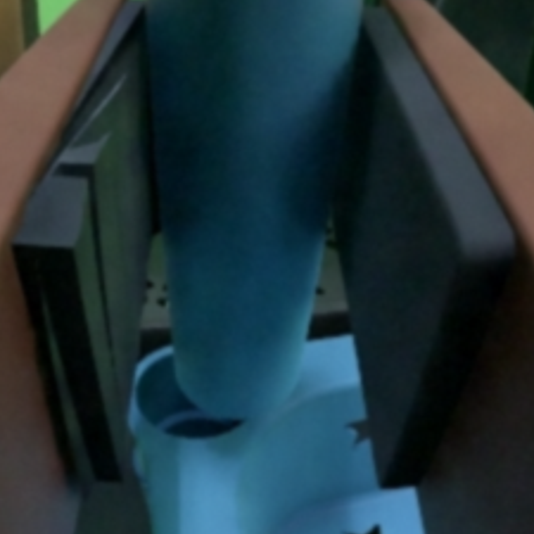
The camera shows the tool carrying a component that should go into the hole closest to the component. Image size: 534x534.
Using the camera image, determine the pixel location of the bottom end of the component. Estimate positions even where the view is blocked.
[236, 371]

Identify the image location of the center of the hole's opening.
[196, 390]

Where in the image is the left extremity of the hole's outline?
[135, 389]

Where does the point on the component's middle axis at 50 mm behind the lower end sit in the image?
[250, 67]

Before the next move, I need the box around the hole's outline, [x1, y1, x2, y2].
[135, 348, 256, 437]

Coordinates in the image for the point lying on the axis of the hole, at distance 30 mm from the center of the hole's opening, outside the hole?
[191, 245]

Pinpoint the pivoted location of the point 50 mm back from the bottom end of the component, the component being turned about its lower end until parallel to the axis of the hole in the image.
[243, 38]

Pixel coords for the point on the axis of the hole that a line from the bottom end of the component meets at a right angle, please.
[194, 346]

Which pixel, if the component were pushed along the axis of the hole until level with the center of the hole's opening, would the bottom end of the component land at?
[235, 415]

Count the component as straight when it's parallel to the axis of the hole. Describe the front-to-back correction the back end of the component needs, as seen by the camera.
Leaning away from the camera

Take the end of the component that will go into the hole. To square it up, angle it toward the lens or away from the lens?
Toward the lens

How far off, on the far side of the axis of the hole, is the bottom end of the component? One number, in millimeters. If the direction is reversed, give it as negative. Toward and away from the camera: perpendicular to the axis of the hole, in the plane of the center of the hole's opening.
-5.3

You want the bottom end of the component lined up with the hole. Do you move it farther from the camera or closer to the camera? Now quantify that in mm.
farther, 5.3 mm
